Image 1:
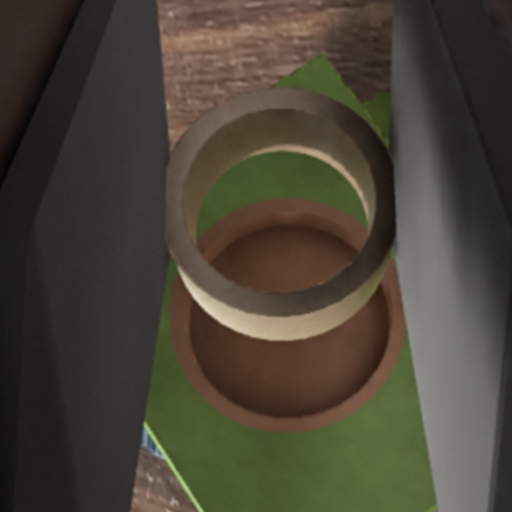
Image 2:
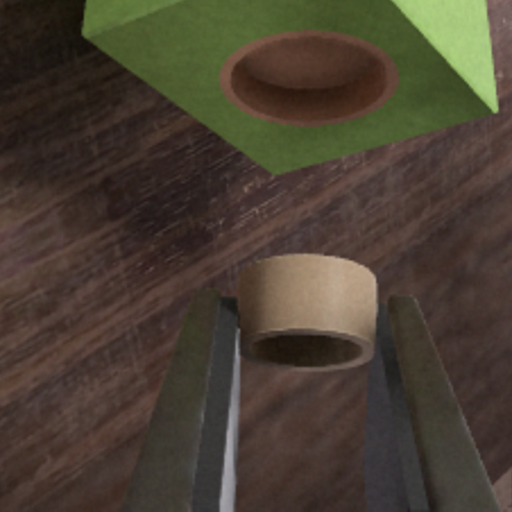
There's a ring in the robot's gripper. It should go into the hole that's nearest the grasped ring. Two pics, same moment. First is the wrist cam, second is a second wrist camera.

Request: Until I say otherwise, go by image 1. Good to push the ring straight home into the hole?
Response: Yes. It's lined up and straight, so guide it straight in.

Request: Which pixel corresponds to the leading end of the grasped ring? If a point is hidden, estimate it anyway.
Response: (282, 233)

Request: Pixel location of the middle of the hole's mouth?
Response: (287, 312)

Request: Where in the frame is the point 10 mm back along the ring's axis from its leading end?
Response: (279, 201)

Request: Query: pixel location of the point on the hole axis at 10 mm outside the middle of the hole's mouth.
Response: (285, 297)

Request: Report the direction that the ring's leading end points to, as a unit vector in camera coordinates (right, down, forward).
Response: [0.01, 0.26, 0.97]

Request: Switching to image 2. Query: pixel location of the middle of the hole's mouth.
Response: (308, 81)

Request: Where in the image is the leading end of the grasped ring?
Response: (306, 279)

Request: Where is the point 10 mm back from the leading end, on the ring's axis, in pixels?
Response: (306, 345)

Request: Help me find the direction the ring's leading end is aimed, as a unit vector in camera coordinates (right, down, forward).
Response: [0.04, -0.87, 0.49]

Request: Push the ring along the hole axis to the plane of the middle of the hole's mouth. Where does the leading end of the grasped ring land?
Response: (305, 86)

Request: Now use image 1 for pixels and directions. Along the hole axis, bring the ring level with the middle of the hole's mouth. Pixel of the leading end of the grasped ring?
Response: (290, 299)

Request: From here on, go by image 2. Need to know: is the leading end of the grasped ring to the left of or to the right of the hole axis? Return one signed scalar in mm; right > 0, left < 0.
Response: -0.5
